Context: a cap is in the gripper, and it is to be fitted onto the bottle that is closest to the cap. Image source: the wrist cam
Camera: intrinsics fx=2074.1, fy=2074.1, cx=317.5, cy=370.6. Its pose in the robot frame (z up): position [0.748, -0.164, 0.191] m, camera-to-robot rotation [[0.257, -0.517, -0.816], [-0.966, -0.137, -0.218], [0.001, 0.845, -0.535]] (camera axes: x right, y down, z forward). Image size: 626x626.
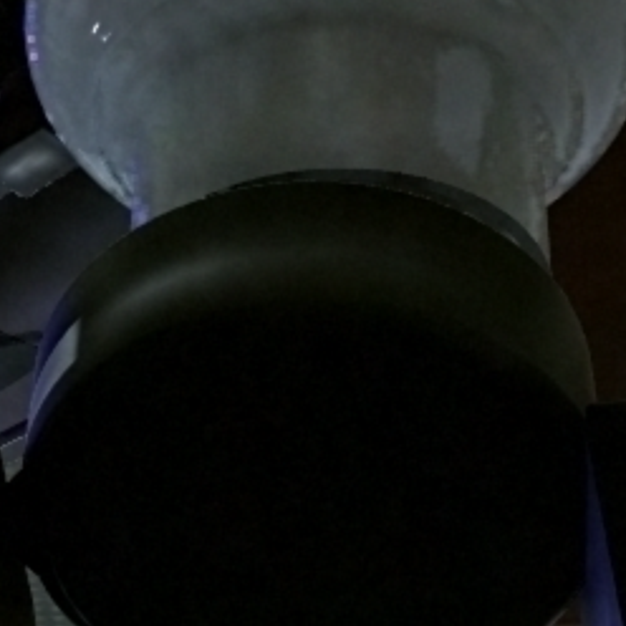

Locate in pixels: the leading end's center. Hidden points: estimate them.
(313, 395)
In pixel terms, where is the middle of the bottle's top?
(339, 298)
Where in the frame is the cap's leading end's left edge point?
(35, 398)
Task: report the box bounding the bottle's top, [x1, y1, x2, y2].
[129, 168, 552, 408]
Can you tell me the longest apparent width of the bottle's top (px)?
423 px
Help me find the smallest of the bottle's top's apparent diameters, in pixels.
239 px
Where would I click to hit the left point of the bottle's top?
(126, 299)
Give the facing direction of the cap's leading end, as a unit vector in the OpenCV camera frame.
[-0.01, -0.69, 0.73]
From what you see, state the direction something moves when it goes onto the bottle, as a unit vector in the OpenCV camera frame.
[0.00, -0.84, 0.54]
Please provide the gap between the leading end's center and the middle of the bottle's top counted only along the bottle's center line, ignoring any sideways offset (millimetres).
8 mm
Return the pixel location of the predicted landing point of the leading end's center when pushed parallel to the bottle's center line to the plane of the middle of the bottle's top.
(313, 299)
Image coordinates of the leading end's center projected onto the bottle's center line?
(340, 395)
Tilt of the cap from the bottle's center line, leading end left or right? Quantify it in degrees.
Left, 1°
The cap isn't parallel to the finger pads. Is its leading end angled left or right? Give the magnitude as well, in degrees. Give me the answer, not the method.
Right, 1°
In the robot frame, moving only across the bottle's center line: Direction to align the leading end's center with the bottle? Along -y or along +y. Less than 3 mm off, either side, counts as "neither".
neither
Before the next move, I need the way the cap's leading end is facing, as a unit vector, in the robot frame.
[-0.24, -0.06, -0.97]
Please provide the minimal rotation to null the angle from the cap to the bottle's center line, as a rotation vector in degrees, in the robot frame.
[3, -14, 0]
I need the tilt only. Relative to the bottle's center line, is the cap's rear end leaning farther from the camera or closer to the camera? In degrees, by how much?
Closer, 14°
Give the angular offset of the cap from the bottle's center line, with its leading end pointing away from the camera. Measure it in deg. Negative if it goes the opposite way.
+14
